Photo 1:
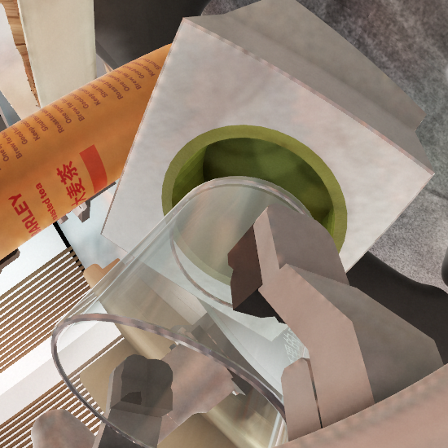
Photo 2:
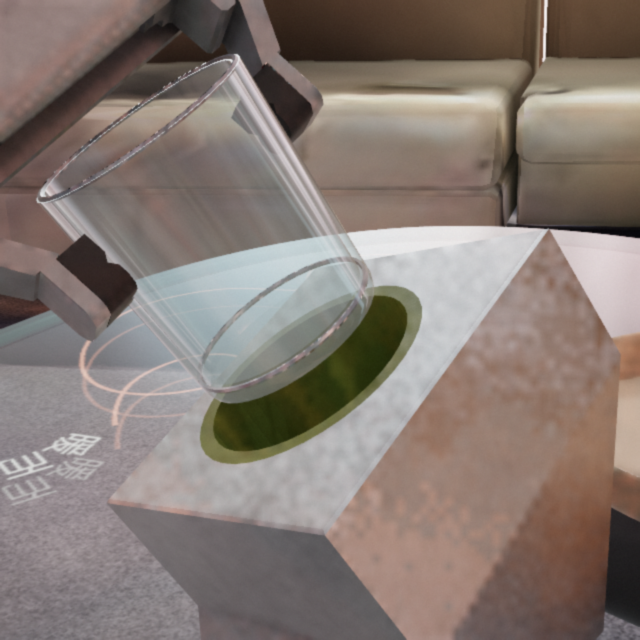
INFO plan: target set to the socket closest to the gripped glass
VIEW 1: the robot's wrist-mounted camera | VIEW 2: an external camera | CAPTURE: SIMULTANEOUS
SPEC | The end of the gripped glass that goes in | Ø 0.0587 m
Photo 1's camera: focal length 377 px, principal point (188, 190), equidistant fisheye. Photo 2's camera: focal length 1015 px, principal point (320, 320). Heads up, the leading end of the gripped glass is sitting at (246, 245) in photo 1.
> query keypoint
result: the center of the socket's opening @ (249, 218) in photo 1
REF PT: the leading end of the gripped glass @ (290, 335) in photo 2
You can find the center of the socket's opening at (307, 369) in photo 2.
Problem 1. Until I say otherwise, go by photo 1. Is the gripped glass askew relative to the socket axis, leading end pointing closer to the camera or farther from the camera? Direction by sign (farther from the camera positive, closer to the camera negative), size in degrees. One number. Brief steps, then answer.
Leading end at (246, 245)
50 mm back along its center line: (194, 349)
If it were straight, that would be at (194, 351)
The difference has a component of 1.1 px closer to the camera
At about 2.12 px/mm, that's 1.1 / 2.12 = 0.5 mm
Its tail end leans asin(0.5 / 50) = 1° that way, so its leading end points farther from the camera
So: +1
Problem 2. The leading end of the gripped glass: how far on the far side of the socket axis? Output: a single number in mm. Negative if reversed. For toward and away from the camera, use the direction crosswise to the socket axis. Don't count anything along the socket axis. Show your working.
Photo 1: leading end at (246, 245), socket at (249, 218)
Photo 2: leading end at (290, 335), socket at (307, 369)
Let g be the gap along the axis, d the offset away from photo 1's camera, and s the offset to the right in photo 1
s ≈ 3.1 mm
In photo 1 it looks 9.0 mm out along the axis: 0.56 g + 0.83 d - 0.02 s = 9.0
In photo 2 it looks 10.4 mm out along the axis: 0.91 g + 0.26 d + 0.31 s = 10.4
Solving: g = 9.0 mm, d = 4.9 mm
So: +4.9
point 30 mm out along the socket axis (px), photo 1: (224, 268)
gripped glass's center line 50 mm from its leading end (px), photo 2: (184, 190)
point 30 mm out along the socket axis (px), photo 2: (246, 285)
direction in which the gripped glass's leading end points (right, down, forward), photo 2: [0.54, 0.75, 0.38]
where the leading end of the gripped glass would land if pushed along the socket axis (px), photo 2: (308, 359)
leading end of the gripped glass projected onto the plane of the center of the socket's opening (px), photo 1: (252, 231)
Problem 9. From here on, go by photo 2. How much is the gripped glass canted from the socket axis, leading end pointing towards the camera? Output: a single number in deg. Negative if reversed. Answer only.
0
